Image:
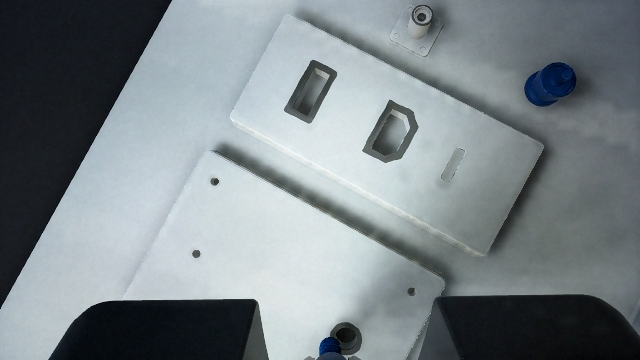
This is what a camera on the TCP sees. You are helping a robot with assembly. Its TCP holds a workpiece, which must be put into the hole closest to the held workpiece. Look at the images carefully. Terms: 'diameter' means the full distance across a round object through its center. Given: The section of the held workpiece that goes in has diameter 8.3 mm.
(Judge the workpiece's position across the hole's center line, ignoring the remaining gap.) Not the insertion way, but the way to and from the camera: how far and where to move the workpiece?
2 mm closer to the camera

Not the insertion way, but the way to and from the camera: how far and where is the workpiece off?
2 mm too far from the camera

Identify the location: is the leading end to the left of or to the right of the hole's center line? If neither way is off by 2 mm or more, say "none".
left

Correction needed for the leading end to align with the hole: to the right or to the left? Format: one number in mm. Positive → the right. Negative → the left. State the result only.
+6

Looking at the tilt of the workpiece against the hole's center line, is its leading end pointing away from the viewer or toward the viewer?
toward

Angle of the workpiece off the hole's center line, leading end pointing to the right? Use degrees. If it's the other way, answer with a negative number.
-4

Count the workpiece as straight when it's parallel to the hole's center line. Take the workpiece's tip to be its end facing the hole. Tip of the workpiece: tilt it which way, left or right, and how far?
4° to the right

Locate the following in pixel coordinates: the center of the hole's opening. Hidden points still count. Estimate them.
(345, 338)

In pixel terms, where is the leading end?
(330, 346)

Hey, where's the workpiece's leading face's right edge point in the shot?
(341, 347)

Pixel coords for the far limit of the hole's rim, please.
(344, 350)

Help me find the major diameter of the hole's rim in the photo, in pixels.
23

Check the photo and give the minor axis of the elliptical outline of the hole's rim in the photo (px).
22

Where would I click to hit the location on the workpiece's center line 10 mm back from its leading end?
(330, 357)

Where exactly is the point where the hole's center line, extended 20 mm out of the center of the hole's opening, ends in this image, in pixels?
(345, 355)

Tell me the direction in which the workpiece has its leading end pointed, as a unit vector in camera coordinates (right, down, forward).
[0.00, -0.03, 1.00]

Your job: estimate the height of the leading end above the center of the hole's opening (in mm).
4

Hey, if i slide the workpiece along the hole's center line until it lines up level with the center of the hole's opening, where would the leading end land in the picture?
(330, 343)

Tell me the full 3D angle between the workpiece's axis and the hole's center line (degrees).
6
